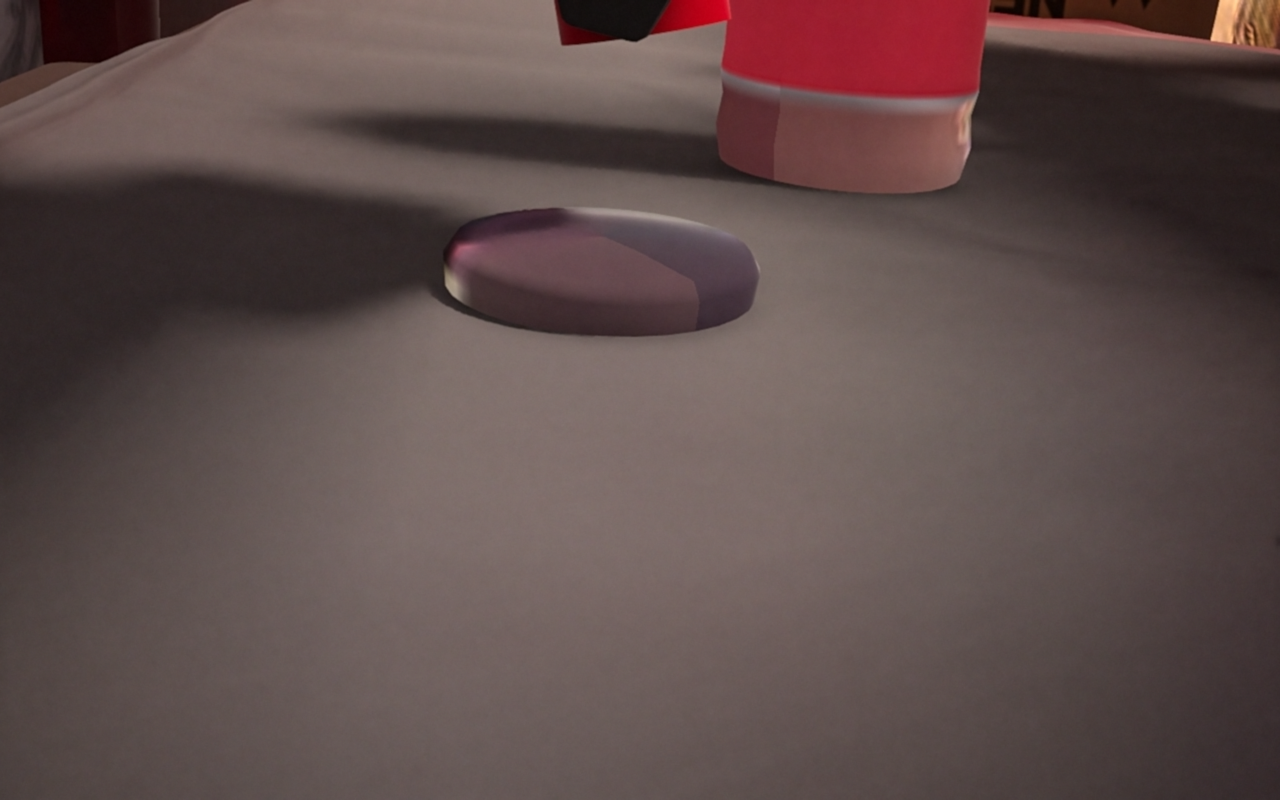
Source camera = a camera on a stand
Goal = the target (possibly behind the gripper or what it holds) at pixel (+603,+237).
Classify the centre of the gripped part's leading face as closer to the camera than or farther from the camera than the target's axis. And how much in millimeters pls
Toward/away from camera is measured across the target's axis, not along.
Farther, 15 mm

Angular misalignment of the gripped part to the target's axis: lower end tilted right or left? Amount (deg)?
Right, 12°

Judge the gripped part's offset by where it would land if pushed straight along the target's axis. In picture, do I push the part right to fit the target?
No

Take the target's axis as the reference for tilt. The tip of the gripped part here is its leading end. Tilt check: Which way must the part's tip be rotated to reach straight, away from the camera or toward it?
The tip must be rotated 4° away from the camera.

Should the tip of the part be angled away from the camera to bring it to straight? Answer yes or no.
yes

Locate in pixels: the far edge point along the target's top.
[606, 203]

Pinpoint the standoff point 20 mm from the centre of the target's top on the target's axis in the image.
[609, 121]

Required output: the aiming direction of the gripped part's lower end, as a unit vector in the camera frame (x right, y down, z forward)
[0.15, 0.95, 0.28]

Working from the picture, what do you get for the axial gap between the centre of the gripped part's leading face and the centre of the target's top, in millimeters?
33 mm

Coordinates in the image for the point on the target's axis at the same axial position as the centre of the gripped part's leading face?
[614, 40]

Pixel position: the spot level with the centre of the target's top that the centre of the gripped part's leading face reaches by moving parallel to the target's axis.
[633, 218]

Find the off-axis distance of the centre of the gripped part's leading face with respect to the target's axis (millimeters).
16 mm
